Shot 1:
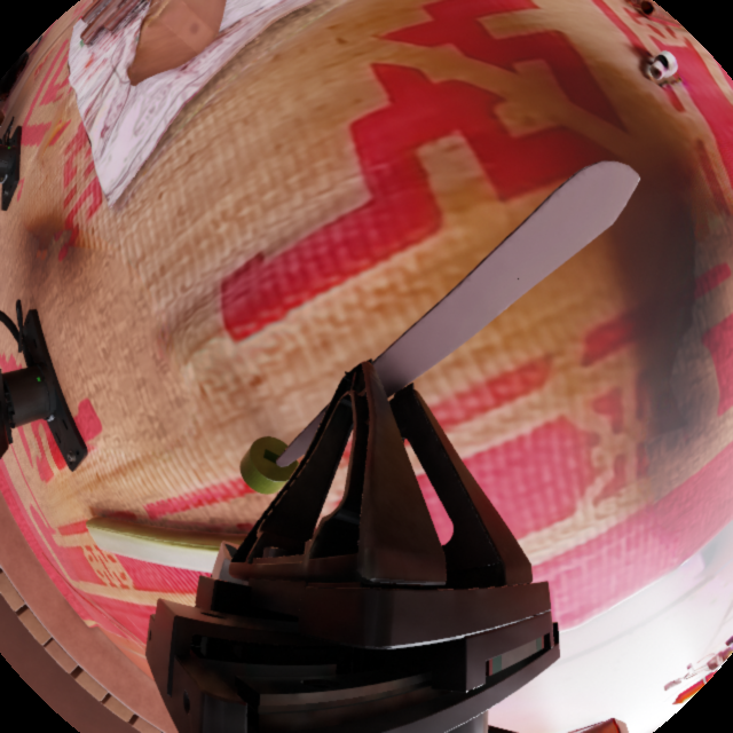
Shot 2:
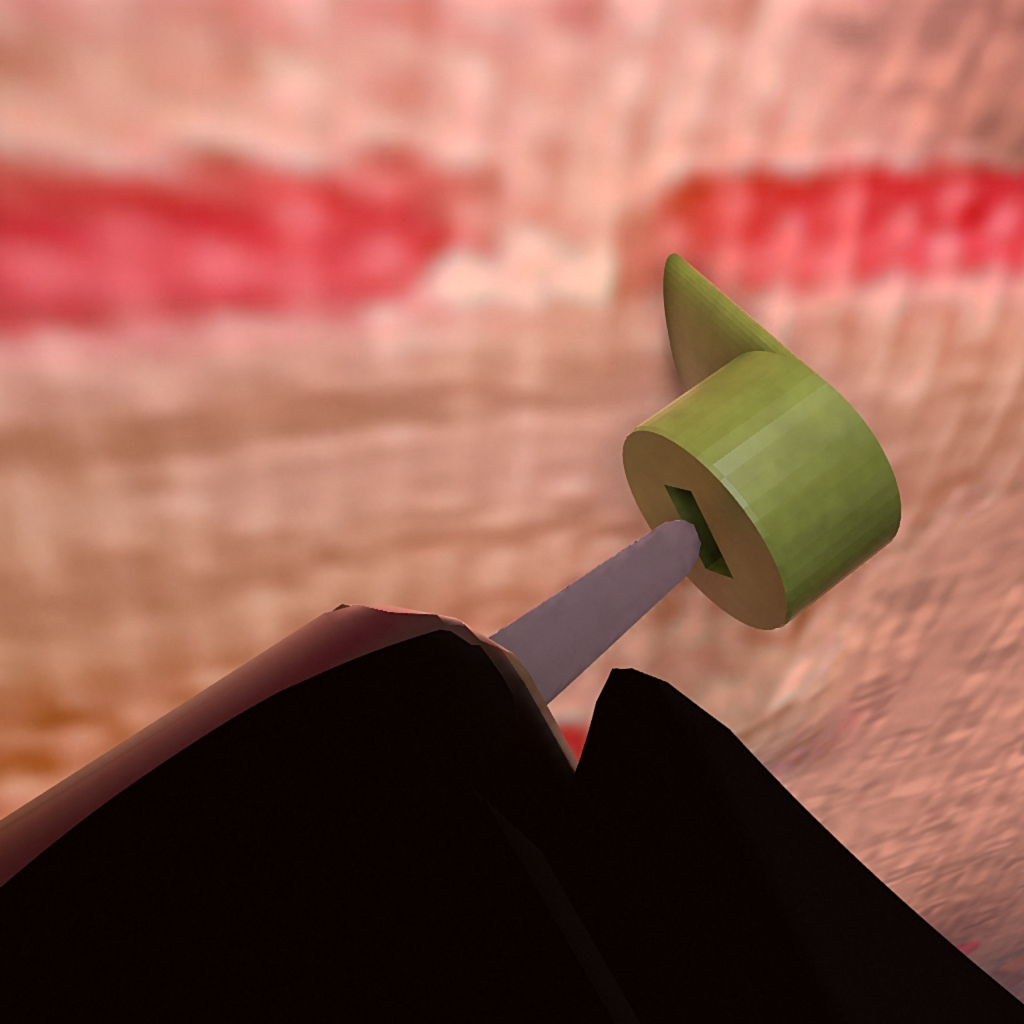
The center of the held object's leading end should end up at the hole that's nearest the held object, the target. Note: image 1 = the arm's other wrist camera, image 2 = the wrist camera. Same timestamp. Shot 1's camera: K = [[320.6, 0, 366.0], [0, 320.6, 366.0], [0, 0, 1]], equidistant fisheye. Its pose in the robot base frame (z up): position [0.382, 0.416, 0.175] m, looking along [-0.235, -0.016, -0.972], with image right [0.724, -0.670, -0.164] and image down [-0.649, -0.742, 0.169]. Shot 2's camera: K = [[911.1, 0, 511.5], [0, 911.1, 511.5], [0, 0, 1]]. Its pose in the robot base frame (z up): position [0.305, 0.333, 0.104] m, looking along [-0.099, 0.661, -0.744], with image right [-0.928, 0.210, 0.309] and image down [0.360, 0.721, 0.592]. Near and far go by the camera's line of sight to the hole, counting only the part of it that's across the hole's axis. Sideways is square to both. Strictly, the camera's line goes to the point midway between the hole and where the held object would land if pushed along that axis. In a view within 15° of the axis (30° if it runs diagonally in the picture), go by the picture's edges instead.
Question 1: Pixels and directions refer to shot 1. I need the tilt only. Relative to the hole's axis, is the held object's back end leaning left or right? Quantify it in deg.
5° right
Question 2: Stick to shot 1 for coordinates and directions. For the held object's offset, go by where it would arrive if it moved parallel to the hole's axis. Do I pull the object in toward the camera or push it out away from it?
Push it out away from the camera, 3.4 mm.
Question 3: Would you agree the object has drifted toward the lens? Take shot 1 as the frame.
Yes
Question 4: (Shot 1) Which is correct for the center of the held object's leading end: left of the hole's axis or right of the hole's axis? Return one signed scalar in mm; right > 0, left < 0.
4.1
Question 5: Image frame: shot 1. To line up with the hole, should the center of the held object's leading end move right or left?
left
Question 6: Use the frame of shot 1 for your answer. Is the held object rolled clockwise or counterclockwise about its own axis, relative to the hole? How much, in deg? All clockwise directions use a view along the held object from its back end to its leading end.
6° counterclockwise
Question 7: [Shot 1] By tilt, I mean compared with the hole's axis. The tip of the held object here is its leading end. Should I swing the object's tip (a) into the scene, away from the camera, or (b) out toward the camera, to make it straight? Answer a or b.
b
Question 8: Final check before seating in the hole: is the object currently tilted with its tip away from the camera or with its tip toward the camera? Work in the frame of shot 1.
It is tilted with its tip 4° away from the camera.
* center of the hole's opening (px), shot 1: (274, 458)
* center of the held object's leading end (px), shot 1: (278, 465)
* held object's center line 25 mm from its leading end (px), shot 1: (302, 446)
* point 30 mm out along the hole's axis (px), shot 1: (300, 428)
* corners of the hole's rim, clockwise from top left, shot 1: (265, 448), (286, 459), (283, 467), (262, 457)
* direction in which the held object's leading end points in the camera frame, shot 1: [-0.64, 0.57, 0.52]
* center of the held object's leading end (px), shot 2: (697, 532)
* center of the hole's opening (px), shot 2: (698, 531)
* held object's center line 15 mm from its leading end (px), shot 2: (595, 607)
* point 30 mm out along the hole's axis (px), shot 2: (491, 684)
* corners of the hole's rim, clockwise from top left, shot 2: (662, 482), (691, 491), (735, 581), (705, 568)
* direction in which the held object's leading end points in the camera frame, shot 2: [0.79, -0.52, 0.32]
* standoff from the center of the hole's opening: 2.1 mm
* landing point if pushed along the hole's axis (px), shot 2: (712, 521)
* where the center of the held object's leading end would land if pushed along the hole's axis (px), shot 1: (277, 467)
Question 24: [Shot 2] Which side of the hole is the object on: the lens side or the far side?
the lens side
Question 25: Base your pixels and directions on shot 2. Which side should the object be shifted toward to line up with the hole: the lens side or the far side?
the far side
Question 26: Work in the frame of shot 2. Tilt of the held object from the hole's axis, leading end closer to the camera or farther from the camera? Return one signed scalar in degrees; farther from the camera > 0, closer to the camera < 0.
7
